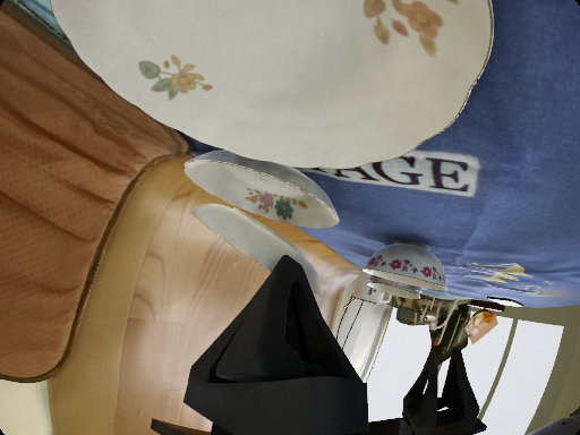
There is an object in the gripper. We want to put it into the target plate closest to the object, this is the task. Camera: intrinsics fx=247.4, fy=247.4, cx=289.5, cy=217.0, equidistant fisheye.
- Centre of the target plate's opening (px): (259,199)
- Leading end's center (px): (269,231)
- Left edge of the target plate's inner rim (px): (188,175)
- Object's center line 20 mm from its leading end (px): (254,254)
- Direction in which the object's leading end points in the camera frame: [0.54, -0.82, 0.15]
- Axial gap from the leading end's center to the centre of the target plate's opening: 1.72 cm
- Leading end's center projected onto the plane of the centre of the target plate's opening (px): (276,210)
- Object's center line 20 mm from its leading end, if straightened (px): (260,257)
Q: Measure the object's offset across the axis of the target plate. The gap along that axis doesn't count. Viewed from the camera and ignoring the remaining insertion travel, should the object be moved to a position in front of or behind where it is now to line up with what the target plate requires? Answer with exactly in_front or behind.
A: in_front
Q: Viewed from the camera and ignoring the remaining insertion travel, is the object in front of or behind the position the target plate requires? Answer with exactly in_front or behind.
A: behind
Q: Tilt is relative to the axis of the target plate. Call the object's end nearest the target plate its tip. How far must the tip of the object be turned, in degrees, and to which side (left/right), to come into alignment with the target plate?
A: 14.6 degrees, left
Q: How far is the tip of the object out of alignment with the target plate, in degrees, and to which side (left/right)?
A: 14.6 degrees, right
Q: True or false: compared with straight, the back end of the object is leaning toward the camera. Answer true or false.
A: false
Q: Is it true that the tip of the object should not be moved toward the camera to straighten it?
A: Yes
